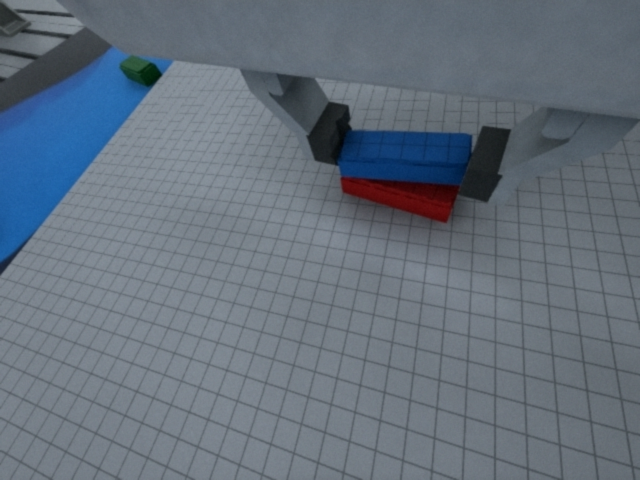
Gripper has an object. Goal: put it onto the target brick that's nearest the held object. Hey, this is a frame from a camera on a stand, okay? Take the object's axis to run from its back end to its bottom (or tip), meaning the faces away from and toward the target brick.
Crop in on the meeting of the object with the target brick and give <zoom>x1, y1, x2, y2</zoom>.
<zoom>310, 70, 520, 280</zoom>
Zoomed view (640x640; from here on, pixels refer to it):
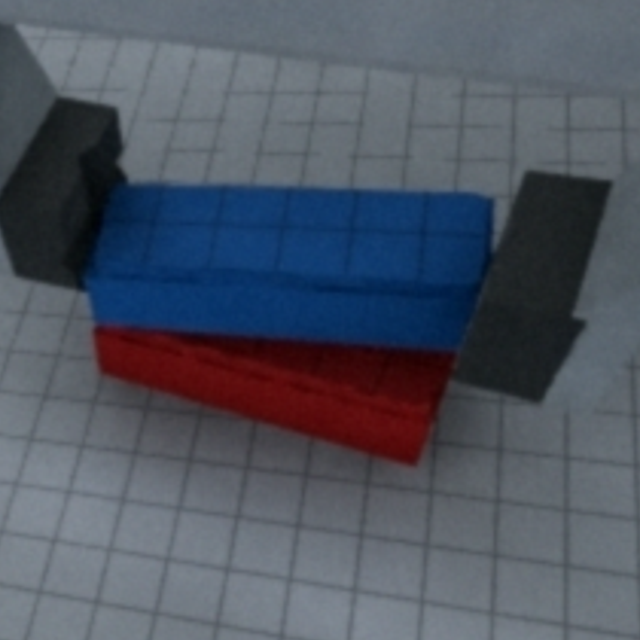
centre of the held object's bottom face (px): (278, 288)
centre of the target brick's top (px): (270, 324)
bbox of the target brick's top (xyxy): [96, 251, 460, 411]
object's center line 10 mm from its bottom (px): (282, 236)
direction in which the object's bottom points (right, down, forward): [0.21, 0.41, 0.89]
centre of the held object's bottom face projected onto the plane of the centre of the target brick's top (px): (276, 308)

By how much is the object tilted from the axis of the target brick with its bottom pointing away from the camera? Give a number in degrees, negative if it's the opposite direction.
4

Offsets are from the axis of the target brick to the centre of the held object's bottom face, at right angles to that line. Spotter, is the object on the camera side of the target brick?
No

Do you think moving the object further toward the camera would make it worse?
No

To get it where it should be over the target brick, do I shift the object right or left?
left

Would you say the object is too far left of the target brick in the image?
No

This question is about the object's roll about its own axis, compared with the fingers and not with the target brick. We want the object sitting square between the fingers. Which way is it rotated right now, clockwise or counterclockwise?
Right now it's rotated counterclockwise, by 12°.

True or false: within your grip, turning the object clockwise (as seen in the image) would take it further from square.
False

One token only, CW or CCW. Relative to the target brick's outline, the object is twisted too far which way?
CCW

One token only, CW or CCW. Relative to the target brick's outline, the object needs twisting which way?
CW
